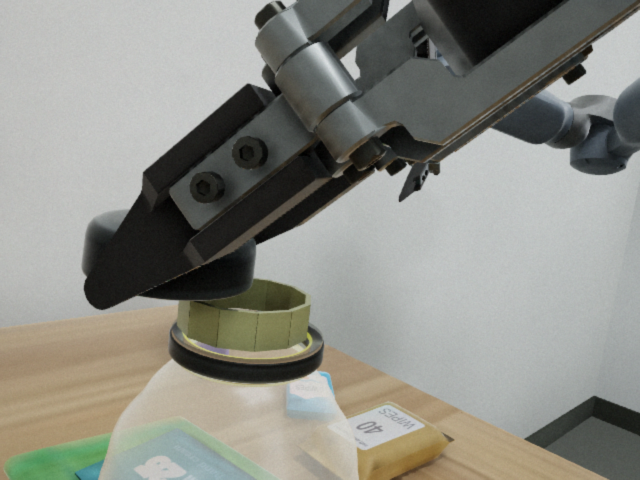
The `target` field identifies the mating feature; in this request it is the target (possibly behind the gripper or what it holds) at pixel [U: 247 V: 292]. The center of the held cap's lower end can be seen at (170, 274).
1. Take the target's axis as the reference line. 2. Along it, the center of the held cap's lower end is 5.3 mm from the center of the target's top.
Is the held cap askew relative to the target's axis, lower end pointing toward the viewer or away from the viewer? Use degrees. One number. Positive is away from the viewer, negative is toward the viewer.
2

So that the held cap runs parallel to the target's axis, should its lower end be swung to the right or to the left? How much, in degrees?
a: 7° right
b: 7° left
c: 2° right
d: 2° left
c

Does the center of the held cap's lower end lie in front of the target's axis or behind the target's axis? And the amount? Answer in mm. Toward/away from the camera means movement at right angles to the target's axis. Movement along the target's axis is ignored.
In front, 7.2 mm
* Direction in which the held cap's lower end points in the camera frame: [-0.16, 0.97, 0.18]
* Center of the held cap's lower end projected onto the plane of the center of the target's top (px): (168, 295)
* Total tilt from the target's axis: 3°
